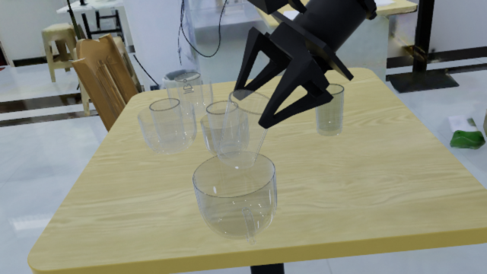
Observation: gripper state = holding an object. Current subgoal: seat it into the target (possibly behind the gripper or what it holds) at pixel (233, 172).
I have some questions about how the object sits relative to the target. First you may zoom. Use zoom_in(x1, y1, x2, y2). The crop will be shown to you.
zoom_in(150, 60, 320, 230)
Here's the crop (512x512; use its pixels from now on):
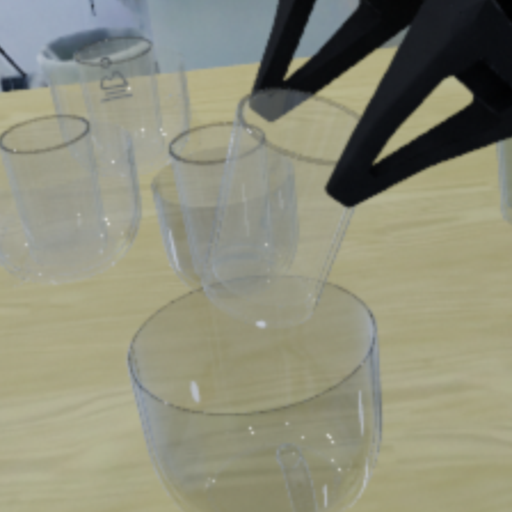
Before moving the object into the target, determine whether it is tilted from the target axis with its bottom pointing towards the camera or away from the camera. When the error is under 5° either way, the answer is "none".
away
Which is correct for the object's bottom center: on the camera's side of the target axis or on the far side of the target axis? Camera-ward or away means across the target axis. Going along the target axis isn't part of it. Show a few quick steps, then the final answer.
Bottom at (258, 293), target at (251, 338)
Gap along the axis ≈ 18.9 mm
Pushed straight in, it lands at (264, 333)
Its miss has a component of 3.7 px away from the camera
Scale that way ≈ 1.34 px/mm
Offset = 3.7 / 1.34 = 2.8 mm
Answer: far side
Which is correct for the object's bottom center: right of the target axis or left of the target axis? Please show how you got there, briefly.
Bottom at (258, 293), target at (251, 338)
Gap along the axis ≈ 18.9 mm
Pushed straight in, it lands at (264, 333)
Its miss has a component of 13.1 px right
Scale that way ≈ 2.47 px/mm
Offset = 13.1 / 2.47 = 5.3 mm
Answer: right
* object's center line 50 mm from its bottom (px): (289, 187)
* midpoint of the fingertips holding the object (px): (296, 155)
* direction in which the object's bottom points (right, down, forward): [-0.25, 0.82, 0.52]
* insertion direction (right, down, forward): [0.11, 0.88, 0.46]
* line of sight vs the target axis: 57°
